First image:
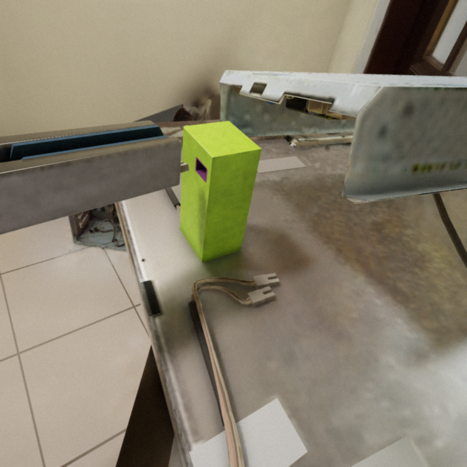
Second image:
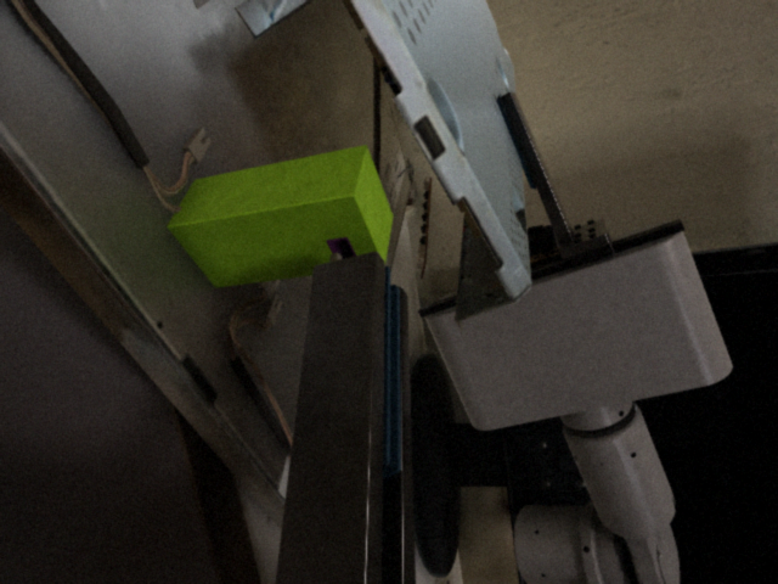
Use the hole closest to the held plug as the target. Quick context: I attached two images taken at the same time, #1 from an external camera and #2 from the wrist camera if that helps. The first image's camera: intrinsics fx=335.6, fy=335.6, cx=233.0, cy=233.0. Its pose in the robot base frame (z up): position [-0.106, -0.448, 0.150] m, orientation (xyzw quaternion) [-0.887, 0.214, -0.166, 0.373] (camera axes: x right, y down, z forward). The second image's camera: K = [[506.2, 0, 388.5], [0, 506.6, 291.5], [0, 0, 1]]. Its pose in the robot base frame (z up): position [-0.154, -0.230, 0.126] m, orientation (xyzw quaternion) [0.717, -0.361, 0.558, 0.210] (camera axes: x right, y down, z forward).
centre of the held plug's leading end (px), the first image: (185, 165)
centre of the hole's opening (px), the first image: (201, 169)
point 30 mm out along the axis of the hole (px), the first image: (136, 181)
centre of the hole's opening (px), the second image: (342, 251)
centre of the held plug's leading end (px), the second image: (340, 258)
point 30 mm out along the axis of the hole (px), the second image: (324, 326)
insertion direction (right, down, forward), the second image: [0.12, -0.75, 0.65]
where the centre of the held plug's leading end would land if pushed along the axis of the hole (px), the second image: (344, 243)
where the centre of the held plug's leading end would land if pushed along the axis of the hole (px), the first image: (198, 163)

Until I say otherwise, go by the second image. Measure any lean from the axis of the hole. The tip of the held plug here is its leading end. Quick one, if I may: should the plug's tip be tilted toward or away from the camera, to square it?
Away

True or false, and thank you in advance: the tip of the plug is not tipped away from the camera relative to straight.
True

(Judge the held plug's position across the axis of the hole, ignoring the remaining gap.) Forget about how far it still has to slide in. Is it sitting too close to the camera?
Yes

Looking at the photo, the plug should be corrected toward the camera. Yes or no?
No

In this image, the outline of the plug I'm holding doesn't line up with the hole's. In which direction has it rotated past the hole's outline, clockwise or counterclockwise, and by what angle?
Counterclockwise, 16°.

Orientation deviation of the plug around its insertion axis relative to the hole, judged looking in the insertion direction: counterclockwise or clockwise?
counterclockwise

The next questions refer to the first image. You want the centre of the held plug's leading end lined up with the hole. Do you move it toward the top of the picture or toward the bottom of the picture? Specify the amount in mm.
down, 3 mm
